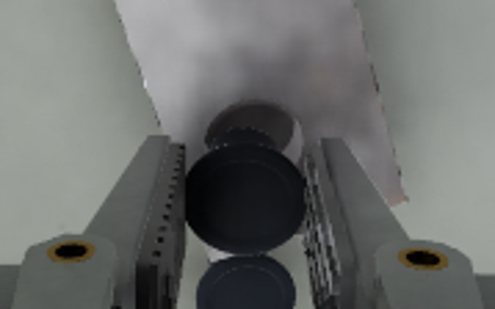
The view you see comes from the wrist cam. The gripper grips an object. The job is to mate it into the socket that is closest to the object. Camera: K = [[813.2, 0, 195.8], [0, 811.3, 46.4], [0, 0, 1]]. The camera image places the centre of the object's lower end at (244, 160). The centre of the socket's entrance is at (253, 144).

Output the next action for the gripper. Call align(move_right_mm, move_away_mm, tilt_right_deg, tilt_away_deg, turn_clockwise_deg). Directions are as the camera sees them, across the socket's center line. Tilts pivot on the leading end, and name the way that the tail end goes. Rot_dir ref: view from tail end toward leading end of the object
align(2.9, -1.4, 7, 0, 0)
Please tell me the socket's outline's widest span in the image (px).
99
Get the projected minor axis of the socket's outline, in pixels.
89
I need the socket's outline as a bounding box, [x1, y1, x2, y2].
[204, 99, 302, 188]
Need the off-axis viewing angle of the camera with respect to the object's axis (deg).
29
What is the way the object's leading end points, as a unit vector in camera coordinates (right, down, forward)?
[0.05, -0.36, 0.93]
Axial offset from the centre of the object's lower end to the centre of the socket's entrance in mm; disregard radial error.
3.2 mm
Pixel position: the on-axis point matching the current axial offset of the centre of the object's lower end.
(255, 151)
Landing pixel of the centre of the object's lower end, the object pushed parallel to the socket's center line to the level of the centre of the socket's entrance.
(242, 153)
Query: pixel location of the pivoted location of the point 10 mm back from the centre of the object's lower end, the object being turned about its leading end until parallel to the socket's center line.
(249, 183)
